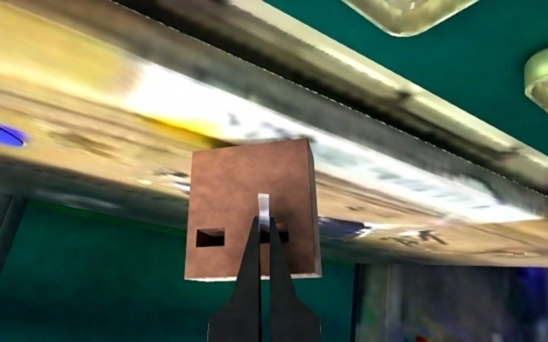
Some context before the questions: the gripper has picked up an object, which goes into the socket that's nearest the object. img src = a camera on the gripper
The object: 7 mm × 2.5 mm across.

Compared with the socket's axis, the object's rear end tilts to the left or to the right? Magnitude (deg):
Right, 13°

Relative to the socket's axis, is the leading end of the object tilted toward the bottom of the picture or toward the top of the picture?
Down

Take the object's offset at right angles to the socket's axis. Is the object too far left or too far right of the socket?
left

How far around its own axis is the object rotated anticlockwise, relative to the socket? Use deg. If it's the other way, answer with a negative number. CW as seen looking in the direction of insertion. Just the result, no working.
-5

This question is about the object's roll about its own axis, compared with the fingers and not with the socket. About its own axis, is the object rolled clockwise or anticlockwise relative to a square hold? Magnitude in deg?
Clockwise, 5°

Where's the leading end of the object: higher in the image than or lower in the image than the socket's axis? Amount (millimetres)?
Higher, 1.6 mm

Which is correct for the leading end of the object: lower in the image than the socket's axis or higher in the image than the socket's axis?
Higher
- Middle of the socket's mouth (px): [272, 233]
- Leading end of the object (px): [264, 226]
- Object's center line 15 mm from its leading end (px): [264, 213]
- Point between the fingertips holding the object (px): [264, 212]
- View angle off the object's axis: 17°
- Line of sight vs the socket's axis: 16°
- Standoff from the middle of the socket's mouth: 4.4 mm
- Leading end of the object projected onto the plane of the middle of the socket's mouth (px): [267, 229]
